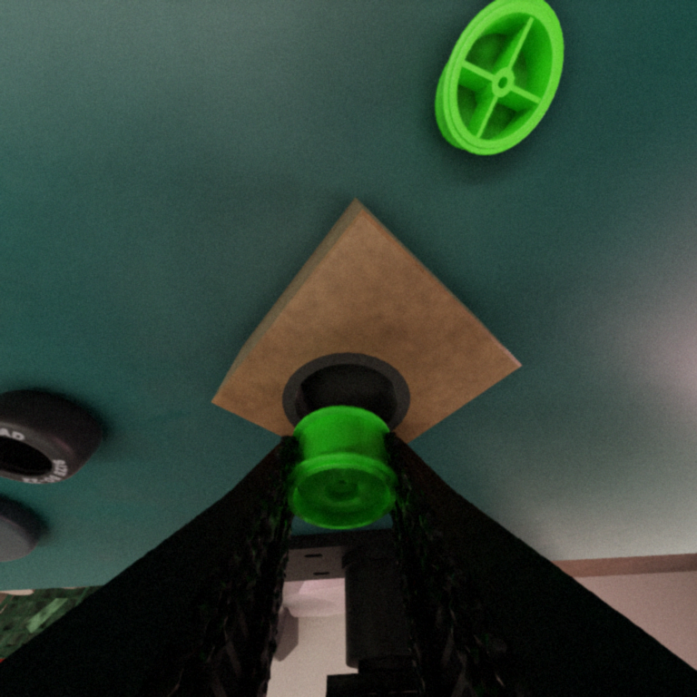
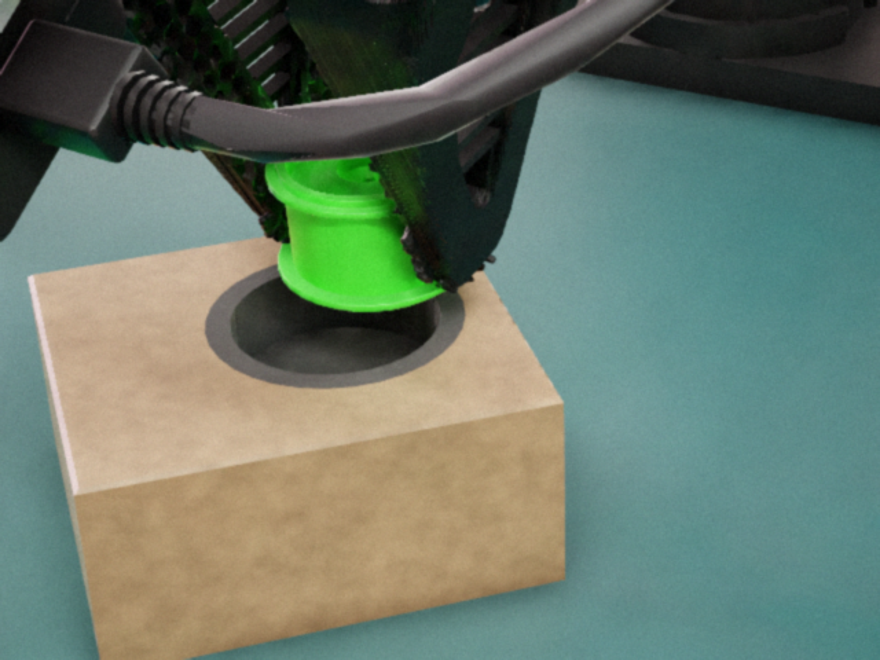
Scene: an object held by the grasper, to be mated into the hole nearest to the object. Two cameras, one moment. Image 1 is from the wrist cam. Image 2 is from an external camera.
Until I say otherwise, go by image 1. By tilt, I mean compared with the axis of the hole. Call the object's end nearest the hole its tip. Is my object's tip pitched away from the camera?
Yes.
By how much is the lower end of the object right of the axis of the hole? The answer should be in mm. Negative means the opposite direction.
-1.9
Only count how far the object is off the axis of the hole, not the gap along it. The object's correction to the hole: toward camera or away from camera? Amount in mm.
Toward camera, 10.7 mm.
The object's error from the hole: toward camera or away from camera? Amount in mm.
Away from camera, 10.7 mm.
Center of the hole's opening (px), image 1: [346, 405]
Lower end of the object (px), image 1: [341, 439]
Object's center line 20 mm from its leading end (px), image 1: [341, 493]
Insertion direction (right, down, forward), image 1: [-0.02, -0.55, 0.84]
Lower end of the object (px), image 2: [378, 262]
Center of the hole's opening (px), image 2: [335, 317]
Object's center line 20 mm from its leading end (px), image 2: [367, 162]
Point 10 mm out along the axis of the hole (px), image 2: [331, 266]
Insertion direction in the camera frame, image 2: [0.04, 0.85, 0.52]
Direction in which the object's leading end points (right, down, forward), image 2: [0.08, 0.82, 0.57]
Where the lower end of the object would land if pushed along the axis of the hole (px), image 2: [380, 292]
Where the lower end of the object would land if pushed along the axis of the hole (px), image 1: [341, 425]
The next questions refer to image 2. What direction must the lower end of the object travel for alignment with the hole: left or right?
Left
